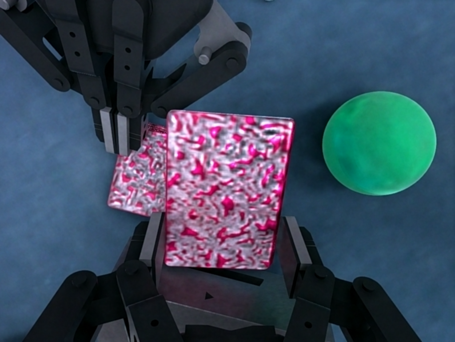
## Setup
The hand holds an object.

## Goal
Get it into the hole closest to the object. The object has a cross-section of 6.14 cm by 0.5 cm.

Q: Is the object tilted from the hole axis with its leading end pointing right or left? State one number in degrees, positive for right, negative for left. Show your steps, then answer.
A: Leading end at (219, 267)
50 mm back along its center line: (226, 188)
If it were straight, that would be at (244, 196)
The difference has a component of 19.6 px left
At about 1.98 px/mm, that's 19.6 / 1.98 = 9.9 mm
Its back end leans asin(9.9 / 50) = 11° that way, so its leading end points right
Final answer: 11
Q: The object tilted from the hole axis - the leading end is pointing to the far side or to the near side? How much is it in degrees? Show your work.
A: If it were straight, the object would be seen about 46° from end-on
It's seen about 50° from end-on
Its back end leans 50 - 46 = 4° to the far side, so its leading end points to the near side
Final answer: near side, 4°
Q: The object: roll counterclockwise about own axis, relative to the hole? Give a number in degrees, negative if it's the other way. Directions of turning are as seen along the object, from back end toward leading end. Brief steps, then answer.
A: Across its leading end, its midline runs from (168, 265) to (270, 268)
Matched to the hole, that would run from (169, 261) to (270, 272)
So it's rolled about 6° counterclockwise
Final answer: 6
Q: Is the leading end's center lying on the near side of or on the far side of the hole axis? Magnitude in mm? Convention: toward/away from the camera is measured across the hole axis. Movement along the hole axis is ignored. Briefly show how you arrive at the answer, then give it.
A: Leading end at (219, 267), hole at (212, 270)
Gap along the axis ≈ 5.6 mm
Pushed straight in, it lands at (217, 274)
Its miss has a component of 2.2 px to the near side
Scale that way ≈ 1.27 px/mm
Offset = 2.2 / 1.27 = 1.7 mm
Final answer: near side, 1.7 mm
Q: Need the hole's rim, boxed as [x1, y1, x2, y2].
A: [159, 254, 263, 284]
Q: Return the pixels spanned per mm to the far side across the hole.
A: 1.3
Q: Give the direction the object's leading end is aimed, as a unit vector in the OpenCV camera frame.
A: [-0.08, 0.91, 0.40]
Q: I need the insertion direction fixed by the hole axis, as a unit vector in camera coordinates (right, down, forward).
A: [-0.26, 0.84, 0.47]
